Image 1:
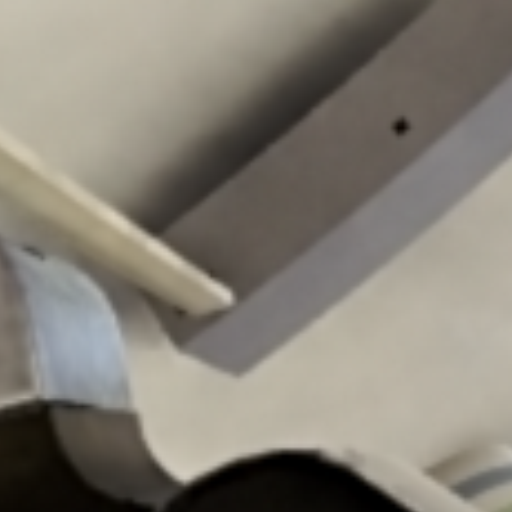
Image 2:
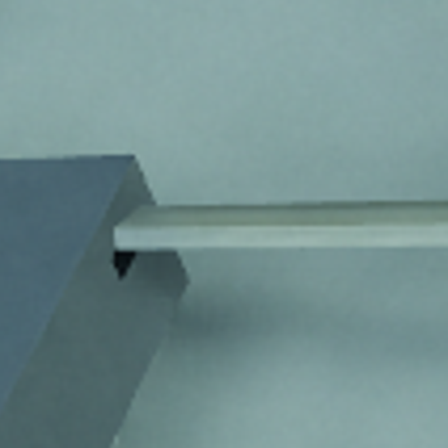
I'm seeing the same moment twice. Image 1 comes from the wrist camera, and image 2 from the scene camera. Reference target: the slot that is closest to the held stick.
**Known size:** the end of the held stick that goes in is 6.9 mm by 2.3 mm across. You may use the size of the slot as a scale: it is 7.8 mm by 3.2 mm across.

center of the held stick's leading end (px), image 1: (212, 304)
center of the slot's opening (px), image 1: (195, 294)
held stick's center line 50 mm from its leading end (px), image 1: (118, 240)
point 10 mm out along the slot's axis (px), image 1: (179, 283)
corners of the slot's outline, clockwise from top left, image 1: (170, 301), (210, 270), (221, 286), (180, 317)
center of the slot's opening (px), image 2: (129, 244)
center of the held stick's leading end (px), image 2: (129, 227)
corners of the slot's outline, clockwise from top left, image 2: (137, 206), (148, 229), (121, 282), (111, 259)
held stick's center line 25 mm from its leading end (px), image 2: (365, 225)
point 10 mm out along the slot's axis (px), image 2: (220, 242)
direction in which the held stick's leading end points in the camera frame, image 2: [-0.85, -0.01, 0.53]
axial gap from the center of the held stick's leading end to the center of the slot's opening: 0.18 cm
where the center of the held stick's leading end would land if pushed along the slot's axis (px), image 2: (113, 228)
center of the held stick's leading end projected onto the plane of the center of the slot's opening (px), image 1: (214, 305)
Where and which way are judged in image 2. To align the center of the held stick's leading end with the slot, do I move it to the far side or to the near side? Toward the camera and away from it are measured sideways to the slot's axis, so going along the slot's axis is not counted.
far side
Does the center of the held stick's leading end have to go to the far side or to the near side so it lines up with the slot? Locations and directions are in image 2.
far side
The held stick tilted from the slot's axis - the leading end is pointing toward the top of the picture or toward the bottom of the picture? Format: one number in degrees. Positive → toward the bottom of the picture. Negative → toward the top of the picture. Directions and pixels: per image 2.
-1
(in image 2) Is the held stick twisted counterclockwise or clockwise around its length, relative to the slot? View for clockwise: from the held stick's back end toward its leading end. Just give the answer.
clockwise
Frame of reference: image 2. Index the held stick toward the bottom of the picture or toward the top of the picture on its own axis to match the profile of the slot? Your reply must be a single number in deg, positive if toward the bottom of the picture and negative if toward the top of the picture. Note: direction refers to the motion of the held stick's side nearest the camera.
21
